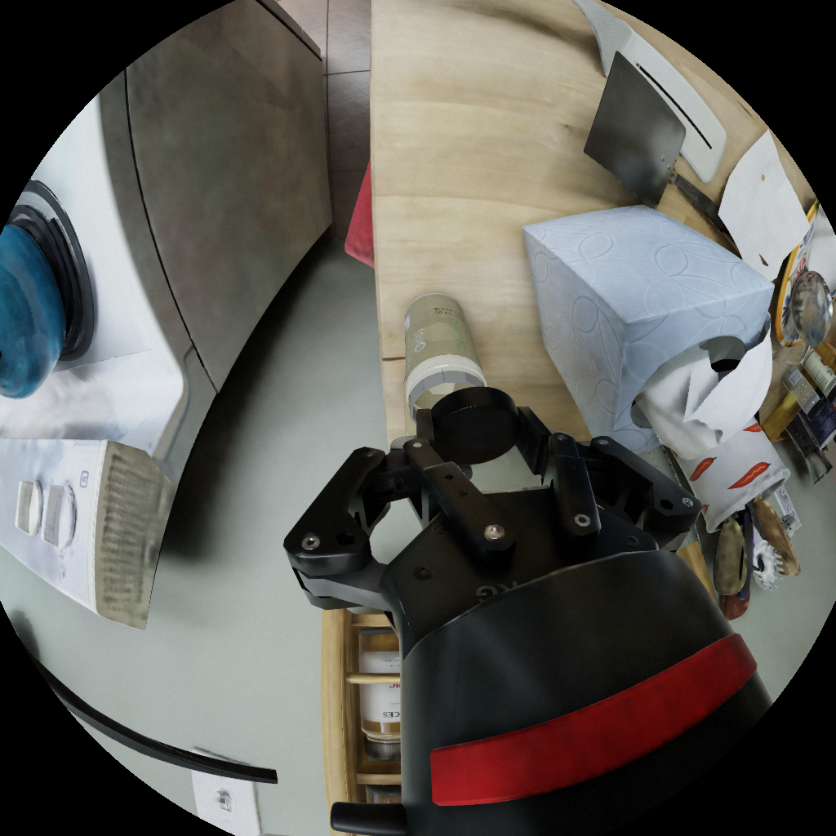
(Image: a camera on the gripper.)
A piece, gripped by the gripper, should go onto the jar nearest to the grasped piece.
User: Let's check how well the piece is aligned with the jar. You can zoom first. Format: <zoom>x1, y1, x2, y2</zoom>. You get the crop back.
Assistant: <zoom>370, 300, 570, 500</zoom>
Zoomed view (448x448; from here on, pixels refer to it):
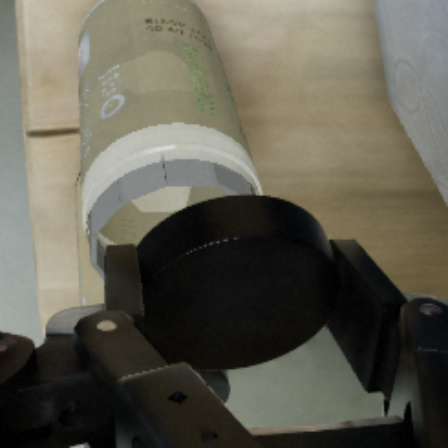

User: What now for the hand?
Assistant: Shift the piece 11.1 mm to the left and 5.0 mm nearer to the camera. Then guide it straight on.
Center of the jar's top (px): (179, 248)
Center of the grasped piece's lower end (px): (229, 270)
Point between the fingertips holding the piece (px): (228, 273)
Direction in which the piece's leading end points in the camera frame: [-0.06, -0.73, 0.68]
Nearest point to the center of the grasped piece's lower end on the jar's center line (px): (182, 265)
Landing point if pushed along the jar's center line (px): (225, 252)
